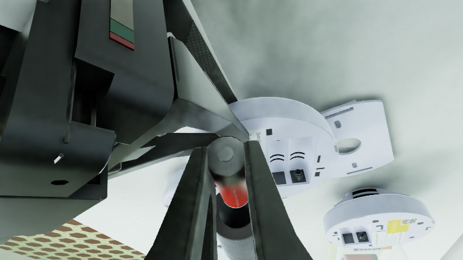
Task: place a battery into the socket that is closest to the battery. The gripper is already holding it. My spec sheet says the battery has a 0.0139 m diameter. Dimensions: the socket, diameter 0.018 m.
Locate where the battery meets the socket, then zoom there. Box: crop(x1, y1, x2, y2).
crop(160, 90, 330, 260)
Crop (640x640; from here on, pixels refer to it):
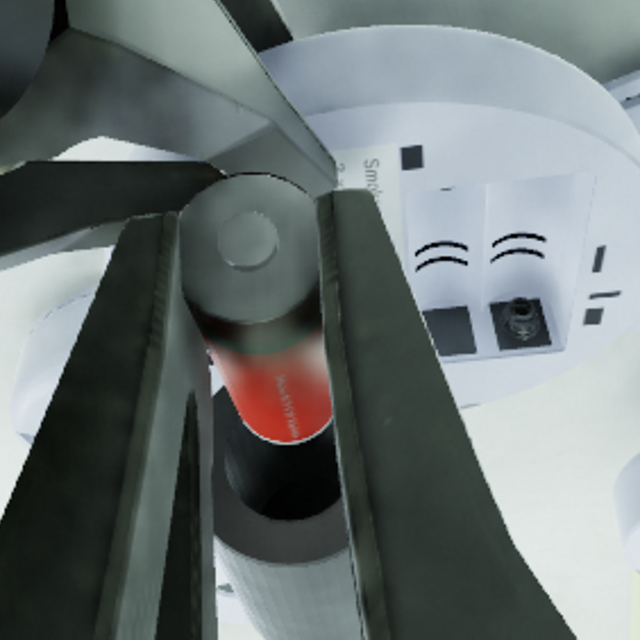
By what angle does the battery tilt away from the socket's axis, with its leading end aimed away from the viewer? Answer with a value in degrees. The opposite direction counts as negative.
13.7
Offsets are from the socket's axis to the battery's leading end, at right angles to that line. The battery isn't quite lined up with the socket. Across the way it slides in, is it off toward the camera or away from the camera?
away
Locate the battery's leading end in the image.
[287, 390]
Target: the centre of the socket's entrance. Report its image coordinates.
[290, 453]
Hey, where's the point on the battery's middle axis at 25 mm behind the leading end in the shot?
[271, 331]
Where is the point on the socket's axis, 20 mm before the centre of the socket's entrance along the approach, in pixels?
[272, 381]
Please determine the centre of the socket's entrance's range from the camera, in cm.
13.1 cm
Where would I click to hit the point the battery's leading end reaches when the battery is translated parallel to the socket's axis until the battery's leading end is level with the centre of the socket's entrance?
[294, 419]
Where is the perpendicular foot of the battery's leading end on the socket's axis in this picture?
[283, 424]
